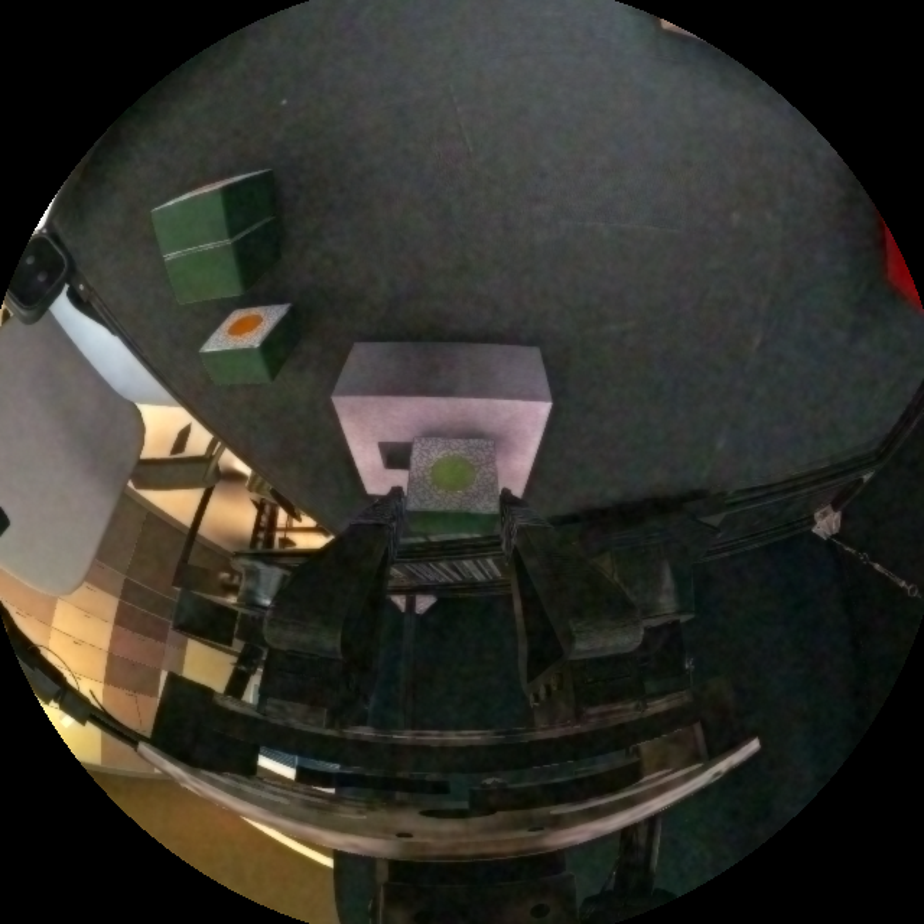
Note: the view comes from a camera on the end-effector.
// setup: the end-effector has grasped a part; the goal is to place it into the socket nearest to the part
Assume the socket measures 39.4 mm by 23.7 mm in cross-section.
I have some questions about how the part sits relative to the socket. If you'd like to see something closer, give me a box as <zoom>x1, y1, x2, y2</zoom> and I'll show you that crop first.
<zoom>300, 340, 580, 620</zoom>
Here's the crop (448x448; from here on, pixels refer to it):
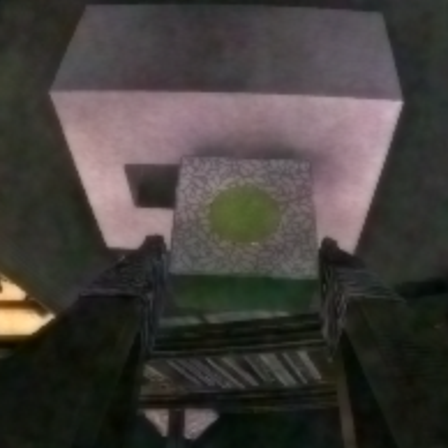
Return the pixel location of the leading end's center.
(244, 178)
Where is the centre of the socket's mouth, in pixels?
(189, 188)
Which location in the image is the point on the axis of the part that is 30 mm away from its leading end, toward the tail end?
(242, 268)
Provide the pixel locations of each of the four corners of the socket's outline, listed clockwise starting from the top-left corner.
(122, 163), (252, 167), (251, 212), (134, 207)
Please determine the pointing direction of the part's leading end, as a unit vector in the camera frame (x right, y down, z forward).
[0.01, -0.81, 0.58]
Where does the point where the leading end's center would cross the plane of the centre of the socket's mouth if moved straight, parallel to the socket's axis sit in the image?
(245, 171)
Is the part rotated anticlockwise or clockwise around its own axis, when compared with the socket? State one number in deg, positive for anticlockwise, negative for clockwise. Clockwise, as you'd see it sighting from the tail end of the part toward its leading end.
-1
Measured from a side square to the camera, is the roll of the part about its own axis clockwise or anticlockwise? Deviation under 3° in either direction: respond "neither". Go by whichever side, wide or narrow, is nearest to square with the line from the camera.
neither
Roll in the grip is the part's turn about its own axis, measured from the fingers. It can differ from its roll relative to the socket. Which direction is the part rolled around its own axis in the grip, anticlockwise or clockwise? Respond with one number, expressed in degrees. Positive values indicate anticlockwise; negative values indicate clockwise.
+2
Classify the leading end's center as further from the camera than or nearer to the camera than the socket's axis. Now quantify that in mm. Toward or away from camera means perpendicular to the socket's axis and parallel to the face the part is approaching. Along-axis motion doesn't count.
nearer, 11.1 mm
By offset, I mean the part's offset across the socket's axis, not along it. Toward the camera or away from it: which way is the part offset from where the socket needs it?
Toward
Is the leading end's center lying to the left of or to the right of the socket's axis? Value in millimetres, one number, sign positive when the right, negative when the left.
+16.5
